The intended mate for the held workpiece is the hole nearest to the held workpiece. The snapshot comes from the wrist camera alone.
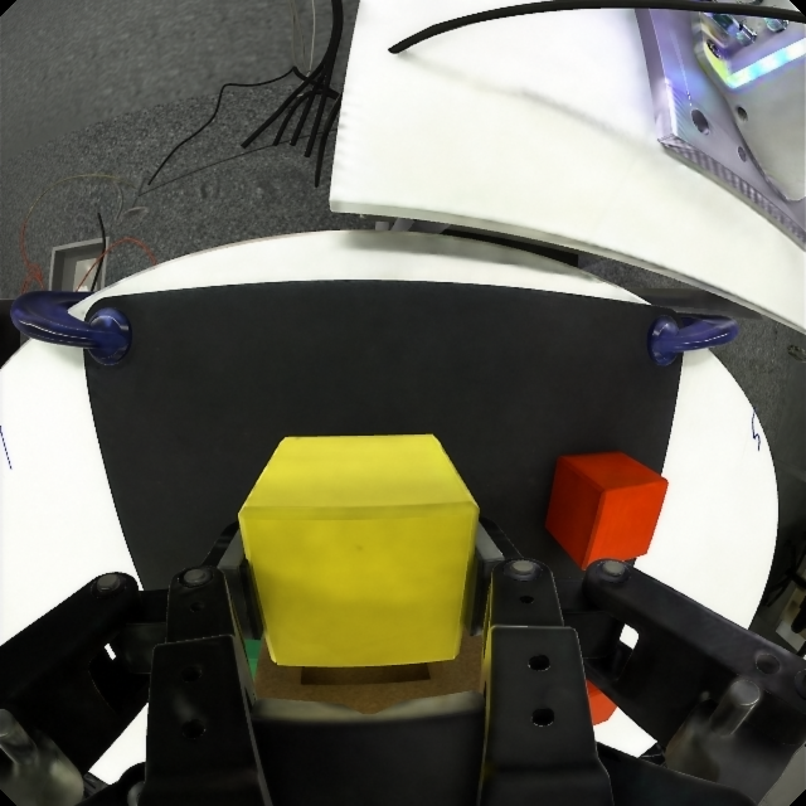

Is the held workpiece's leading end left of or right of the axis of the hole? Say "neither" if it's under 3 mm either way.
neither
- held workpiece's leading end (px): (363, 609)
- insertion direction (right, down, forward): [-0.03, 0.97, 0.24]

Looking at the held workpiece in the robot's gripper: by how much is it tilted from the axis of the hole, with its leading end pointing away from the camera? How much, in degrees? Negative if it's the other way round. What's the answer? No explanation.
-1

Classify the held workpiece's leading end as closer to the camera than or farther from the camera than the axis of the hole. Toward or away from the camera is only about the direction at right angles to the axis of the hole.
closer

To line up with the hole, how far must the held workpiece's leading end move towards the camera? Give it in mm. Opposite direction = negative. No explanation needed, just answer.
-14.3
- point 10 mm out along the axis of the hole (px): (361, 611)

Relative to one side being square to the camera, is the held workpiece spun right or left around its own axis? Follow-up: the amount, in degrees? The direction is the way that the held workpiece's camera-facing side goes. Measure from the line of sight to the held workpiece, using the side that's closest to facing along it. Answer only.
1° left
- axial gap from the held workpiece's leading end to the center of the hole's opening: 25.3 mm

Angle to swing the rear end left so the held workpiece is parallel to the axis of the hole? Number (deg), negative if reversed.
-1
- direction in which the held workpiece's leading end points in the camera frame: [-0.01, 0.97, 0.22]
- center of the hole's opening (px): (362, 629)
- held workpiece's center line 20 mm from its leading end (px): (360, 558)
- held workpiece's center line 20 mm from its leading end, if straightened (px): (361, 559)
